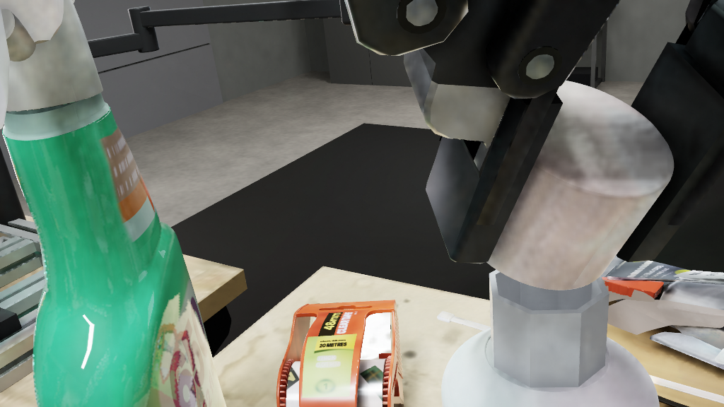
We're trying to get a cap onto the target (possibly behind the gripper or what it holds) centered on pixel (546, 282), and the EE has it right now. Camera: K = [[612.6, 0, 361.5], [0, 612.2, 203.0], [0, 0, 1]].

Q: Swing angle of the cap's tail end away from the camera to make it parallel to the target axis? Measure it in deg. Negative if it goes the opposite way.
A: 18
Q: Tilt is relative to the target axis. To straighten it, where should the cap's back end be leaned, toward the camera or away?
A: It should be leaned away from the camera.
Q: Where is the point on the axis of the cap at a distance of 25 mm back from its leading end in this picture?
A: x=584, y=131
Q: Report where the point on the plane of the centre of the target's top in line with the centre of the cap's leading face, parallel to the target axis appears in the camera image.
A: x=532, y=306
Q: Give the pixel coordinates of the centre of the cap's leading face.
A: x=531, y=227
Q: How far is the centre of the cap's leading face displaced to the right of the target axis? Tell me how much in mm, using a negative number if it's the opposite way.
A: -3.0
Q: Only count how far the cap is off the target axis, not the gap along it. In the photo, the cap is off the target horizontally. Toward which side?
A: The left side
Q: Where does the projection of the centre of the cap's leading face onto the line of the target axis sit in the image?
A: x=546, y=207
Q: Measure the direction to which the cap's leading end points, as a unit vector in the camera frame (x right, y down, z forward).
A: [-0.18, 0.70, 0.69]
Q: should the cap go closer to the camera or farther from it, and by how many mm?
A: farther from the camera, 9.9 mm
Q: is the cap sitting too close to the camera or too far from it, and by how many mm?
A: too close to the camera, 9.9 mm
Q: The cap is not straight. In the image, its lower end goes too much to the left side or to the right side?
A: left
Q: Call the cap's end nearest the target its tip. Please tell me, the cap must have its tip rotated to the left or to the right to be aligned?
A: To the right.
